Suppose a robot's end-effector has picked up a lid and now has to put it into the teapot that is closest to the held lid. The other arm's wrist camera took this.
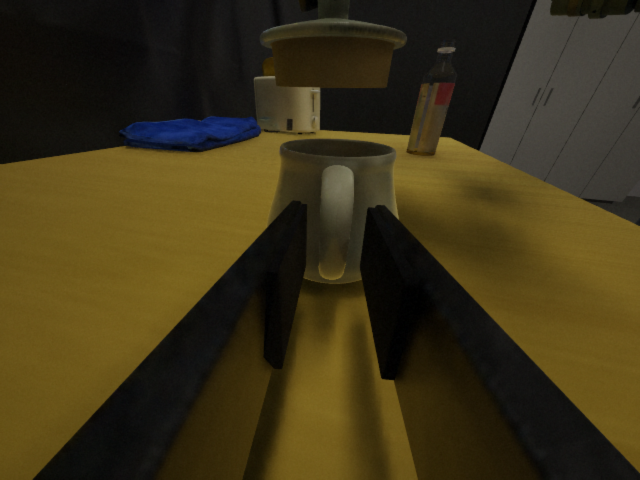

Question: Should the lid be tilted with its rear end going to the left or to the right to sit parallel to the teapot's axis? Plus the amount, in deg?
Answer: 1° right
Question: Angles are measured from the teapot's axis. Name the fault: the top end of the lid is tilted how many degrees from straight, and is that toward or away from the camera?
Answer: 4 degrees toward the camera
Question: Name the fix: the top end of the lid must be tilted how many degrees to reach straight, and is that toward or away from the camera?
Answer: 4 degrees away from the camera
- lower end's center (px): (331,86)
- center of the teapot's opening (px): (337,146)
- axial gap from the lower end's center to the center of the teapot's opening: 26.5 mm
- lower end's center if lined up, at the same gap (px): (341,87)
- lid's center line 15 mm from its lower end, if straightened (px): (332,46)
